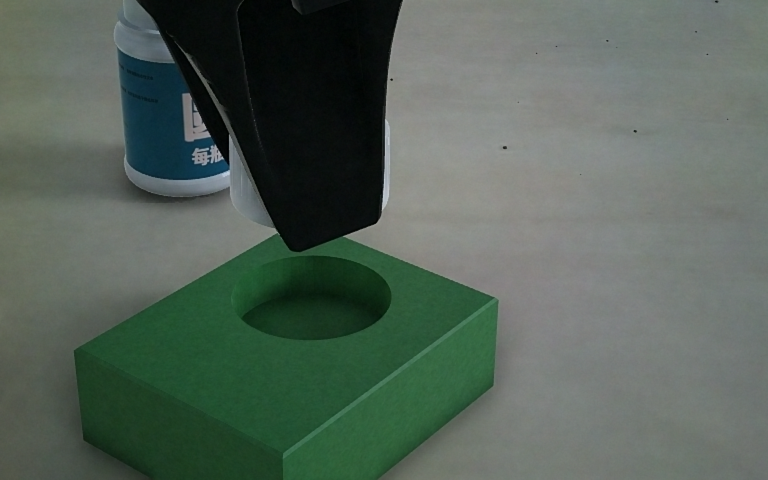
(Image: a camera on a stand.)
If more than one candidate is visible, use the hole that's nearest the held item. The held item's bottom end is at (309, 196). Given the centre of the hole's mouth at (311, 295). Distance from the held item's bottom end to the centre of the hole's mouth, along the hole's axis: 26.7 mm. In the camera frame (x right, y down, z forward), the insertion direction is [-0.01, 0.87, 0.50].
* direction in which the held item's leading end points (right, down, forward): [-0.02, 0.89, 0.46]
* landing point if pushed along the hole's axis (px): (311, 296)
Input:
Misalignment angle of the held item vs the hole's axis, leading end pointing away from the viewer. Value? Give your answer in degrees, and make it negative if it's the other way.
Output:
-2
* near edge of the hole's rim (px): (312, 340)
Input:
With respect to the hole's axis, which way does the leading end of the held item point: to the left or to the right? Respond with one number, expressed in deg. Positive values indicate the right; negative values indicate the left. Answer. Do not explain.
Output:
-1
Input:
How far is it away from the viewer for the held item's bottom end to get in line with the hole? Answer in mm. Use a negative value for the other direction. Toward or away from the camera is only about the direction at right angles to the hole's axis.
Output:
0
